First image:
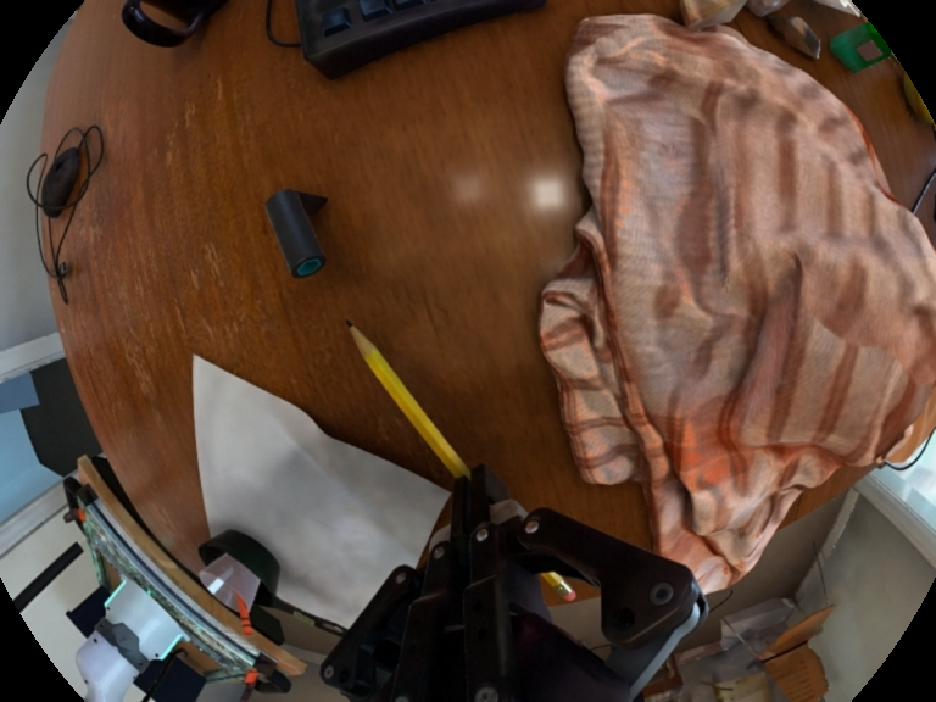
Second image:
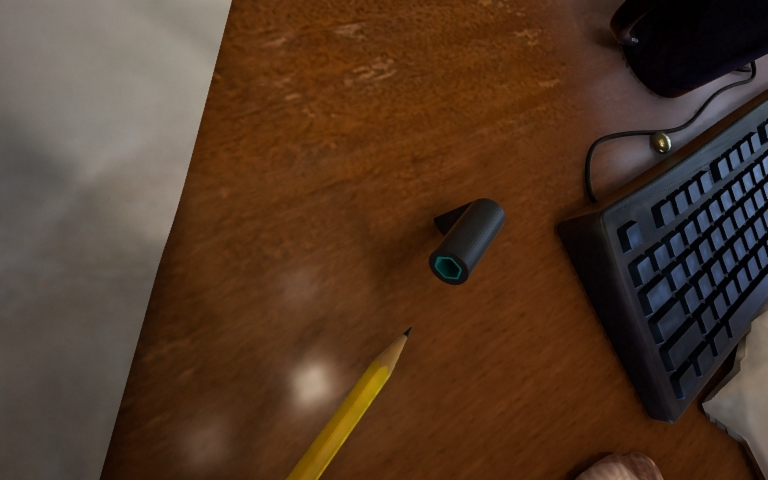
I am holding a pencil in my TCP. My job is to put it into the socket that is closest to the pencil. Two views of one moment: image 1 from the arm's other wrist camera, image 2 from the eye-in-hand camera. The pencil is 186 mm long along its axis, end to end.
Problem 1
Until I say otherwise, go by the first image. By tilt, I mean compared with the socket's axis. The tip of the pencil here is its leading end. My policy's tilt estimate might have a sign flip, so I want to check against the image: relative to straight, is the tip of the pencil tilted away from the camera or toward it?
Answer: The tip is tilted toward the camera.
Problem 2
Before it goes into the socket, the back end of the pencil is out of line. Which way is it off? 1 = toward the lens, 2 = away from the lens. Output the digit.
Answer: 2
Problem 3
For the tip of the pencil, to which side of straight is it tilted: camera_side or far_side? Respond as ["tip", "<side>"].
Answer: ["tip", "camera_side"]
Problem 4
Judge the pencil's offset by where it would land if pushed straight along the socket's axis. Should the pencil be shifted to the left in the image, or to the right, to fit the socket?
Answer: It should be shifted to the left.
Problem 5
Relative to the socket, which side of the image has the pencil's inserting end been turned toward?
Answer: Left
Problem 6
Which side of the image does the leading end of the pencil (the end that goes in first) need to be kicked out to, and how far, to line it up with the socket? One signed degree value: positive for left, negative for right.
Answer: -8.2°
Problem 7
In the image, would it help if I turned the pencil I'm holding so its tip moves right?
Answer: Yes
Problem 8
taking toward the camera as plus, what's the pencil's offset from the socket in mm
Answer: -1.4 mm
